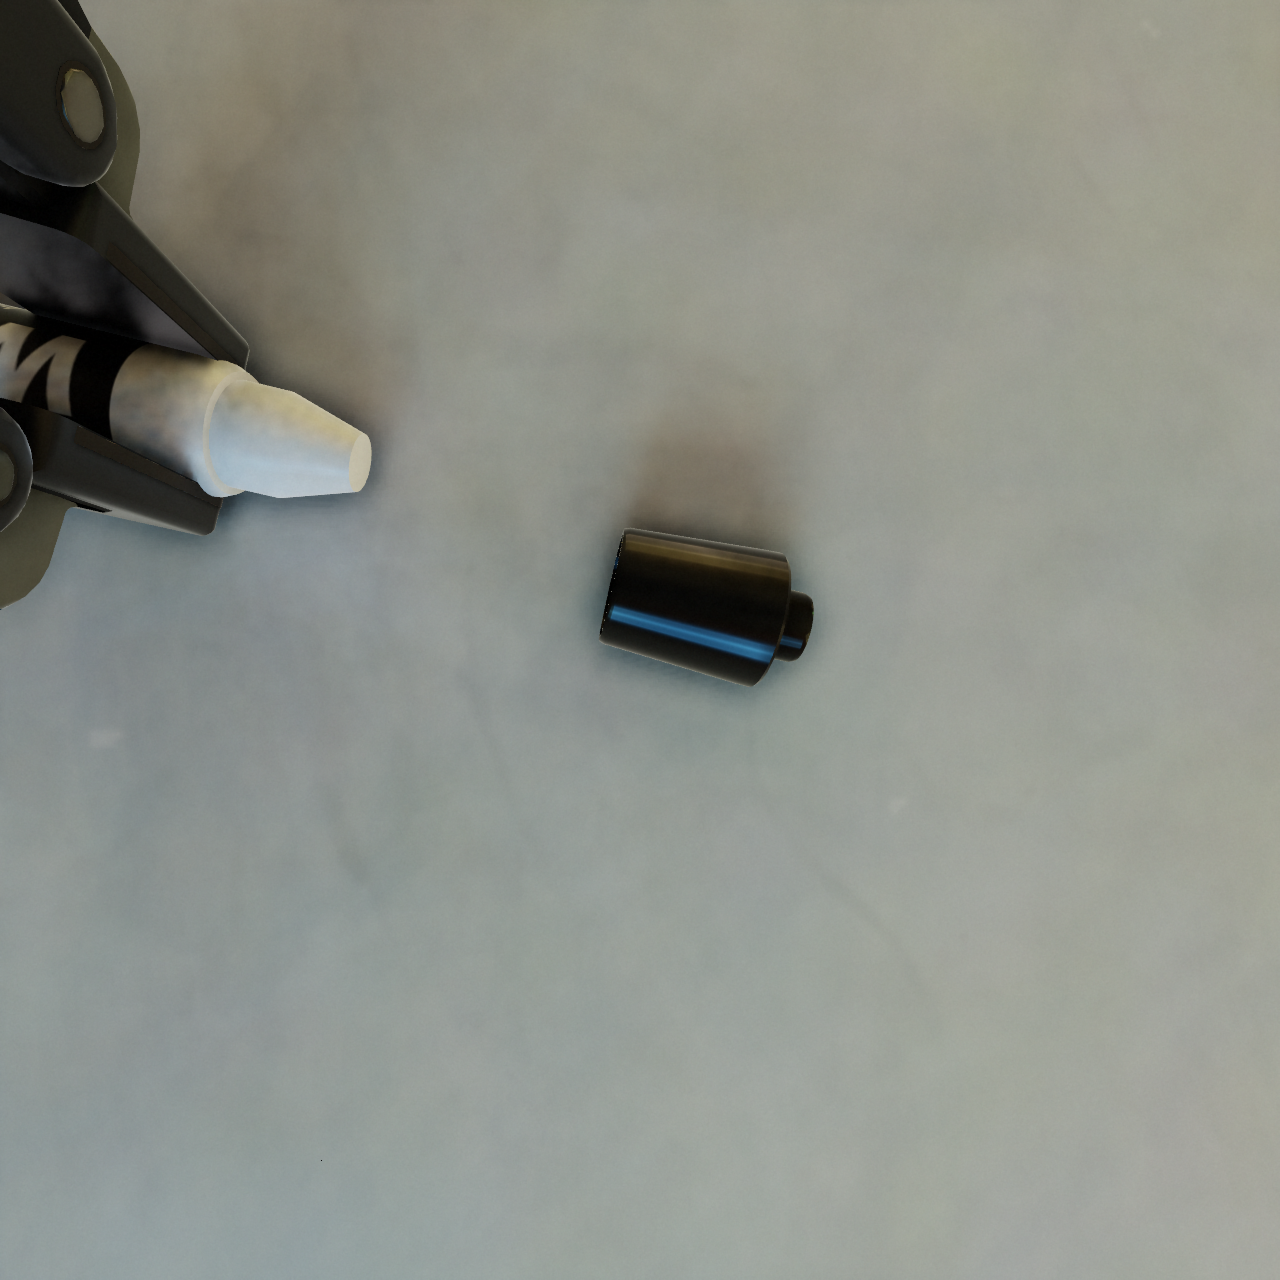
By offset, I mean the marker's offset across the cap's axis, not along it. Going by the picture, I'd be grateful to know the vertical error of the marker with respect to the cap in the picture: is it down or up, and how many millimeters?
Up, 8 mm
